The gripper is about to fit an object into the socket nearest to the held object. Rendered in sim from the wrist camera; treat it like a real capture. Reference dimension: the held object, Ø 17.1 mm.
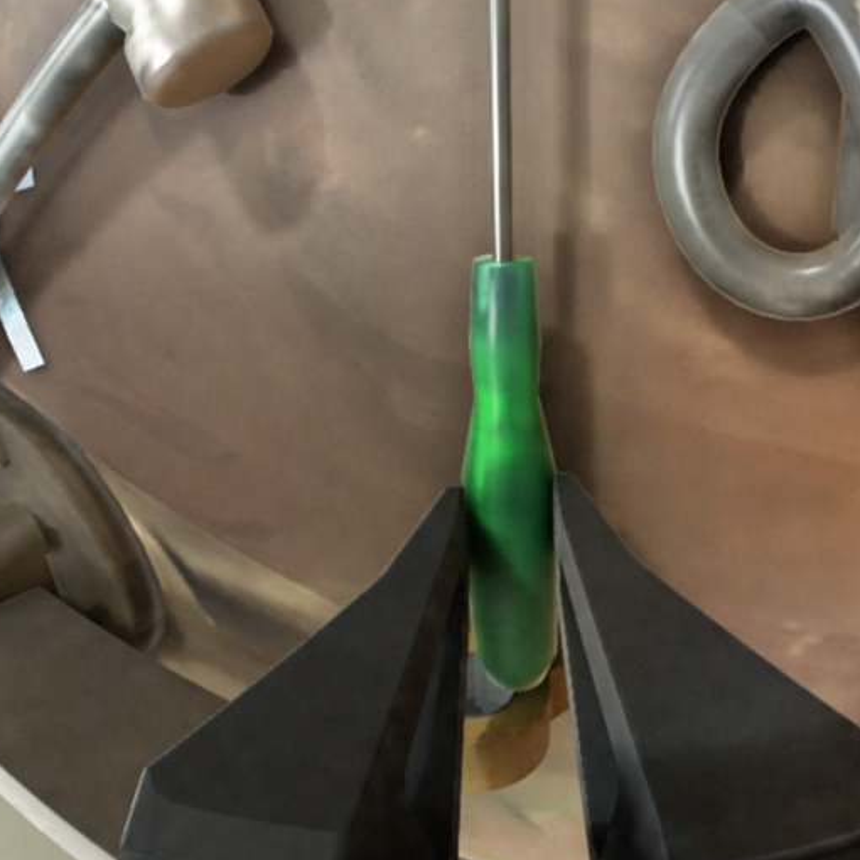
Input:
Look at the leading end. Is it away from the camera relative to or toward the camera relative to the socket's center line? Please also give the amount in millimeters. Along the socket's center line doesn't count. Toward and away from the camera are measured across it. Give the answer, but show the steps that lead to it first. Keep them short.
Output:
Leading end at x=517, y=672, socket at x=473, y=684
Gap along the axis ≈ 1.3 mm
Pushed straight in, it lands at x=517, y=676
Its miss has a component of 6.4 px away from the camera
Scale that way ≈ 3.35 px/mm
Offset = 6.4 / 3.35 = 1.9 mm
Answer: 1.9 mm away
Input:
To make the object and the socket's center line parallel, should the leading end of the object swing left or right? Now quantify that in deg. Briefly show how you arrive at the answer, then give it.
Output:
Leading end at x=517, y=672
50 mm back along its center line: x=509, y=486
If it were straight, that would be at x=514, y=486
The difference has a component of 5.1 px left
At about 5.71 px/mm, that's 5.1 / 5.71 = 0.9 mm
Its tail end leans asin(0.9 / 50) = 1° that way, so its leading end points right
Answer: 1° left
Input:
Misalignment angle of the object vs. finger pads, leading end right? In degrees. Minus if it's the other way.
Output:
-1
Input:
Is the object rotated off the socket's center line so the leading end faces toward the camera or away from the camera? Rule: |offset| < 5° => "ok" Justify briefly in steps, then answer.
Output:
If it were straight, the object would be seen about 41° from end-on
It's seen about 41° from end-on
Its tail end leans 41 - 41 = 0°
Answer: ok
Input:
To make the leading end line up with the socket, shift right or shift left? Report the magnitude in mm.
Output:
9.6 mm left
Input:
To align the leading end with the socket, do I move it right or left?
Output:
left
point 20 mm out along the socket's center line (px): x=468, y=621
